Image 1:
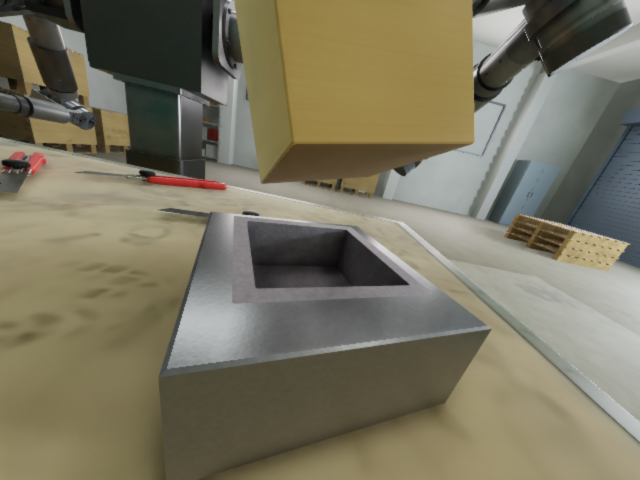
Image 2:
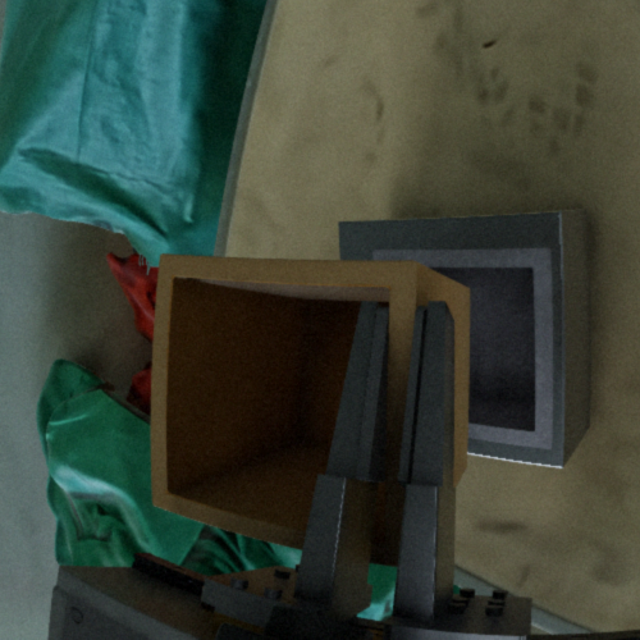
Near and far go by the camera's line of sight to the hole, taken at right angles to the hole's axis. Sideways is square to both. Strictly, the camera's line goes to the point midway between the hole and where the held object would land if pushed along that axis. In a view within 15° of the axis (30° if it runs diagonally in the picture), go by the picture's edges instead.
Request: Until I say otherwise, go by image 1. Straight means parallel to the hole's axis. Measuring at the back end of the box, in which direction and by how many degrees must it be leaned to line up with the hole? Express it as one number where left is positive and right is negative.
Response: -20°
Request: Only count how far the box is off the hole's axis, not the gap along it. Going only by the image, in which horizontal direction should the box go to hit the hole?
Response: Leftward
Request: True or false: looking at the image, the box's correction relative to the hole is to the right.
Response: False
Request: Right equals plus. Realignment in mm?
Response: -6 mm
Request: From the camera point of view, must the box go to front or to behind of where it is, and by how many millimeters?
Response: To behind, 9 mm
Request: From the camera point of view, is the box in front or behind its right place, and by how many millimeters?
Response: In front, 9 mm
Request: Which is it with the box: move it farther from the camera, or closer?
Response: Move it farther from the camera, 9 mm.
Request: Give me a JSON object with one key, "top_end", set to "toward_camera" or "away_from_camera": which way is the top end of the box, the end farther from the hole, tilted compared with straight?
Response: {"top_end": "away_from_camera"}
